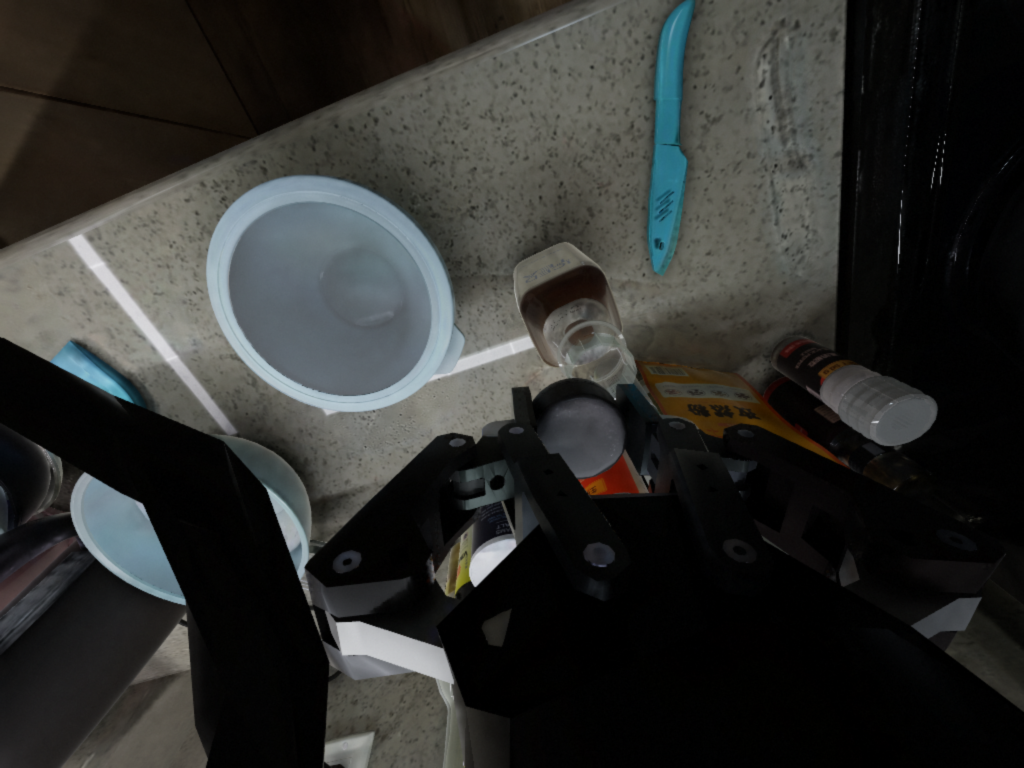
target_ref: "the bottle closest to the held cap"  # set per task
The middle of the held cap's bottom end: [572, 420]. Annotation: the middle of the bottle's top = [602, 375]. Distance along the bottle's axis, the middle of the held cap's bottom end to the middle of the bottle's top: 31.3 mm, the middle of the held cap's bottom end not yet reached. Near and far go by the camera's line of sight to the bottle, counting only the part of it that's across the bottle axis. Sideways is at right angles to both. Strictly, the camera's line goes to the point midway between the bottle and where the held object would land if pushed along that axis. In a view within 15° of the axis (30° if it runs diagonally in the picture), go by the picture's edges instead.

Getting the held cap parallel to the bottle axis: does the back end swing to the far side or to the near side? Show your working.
Leading end at [572, 420]
10 mm back along its center line: [576, 430]
If it were straight, that would be at [576, 433]
The difference has a component of 1.9 px to the near side
At about 2.03 px/mm, that's 1.9 / 2.03 = 0.9 mm
Its back end leans asin(0.9 / 10) = 5° that way, so its leading end points to the far side
Final answer: far side
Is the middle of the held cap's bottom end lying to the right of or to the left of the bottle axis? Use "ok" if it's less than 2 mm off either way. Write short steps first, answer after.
Leading end at [572, 420], bottle at [602, 375]
Gap along the axis ≈ 31.3 mm
Pushed straight on, it lands at [561, 387]
Its miss has a component of 42.2 px left
Scale that way ≈ 2.02 px/mm
Offset = 42.2 / 2.02 = 20.9 mm
Final answer: left
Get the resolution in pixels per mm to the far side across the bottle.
1.8
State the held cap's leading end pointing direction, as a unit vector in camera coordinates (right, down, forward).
[-0.03, -0.35, 0.94]
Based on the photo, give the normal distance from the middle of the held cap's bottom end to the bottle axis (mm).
21.0 mm
